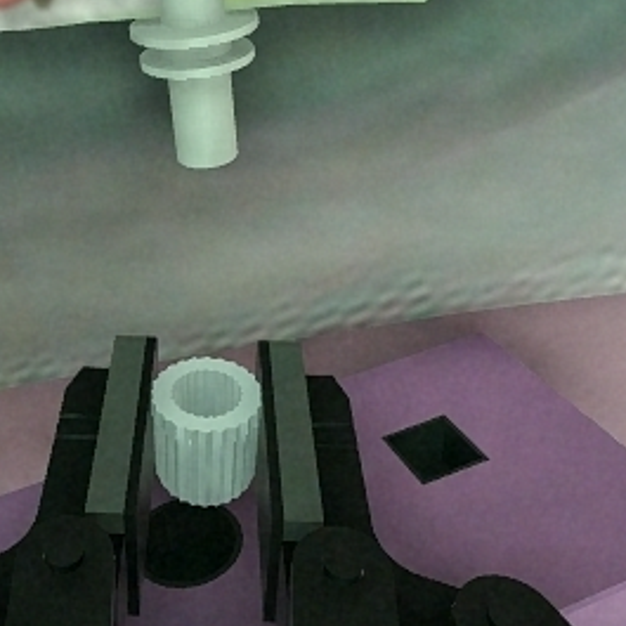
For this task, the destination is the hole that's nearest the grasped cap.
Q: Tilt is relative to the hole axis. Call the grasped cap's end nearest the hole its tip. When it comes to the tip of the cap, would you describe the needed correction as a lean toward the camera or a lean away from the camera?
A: Toward
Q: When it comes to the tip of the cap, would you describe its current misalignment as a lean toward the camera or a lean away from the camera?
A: Away
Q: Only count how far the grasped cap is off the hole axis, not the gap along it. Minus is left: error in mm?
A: 5 mm
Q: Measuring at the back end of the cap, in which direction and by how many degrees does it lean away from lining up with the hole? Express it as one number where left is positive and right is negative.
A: -7°
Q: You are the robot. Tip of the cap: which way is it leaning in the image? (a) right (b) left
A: b
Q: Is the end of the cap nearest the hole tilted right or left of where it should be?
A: left
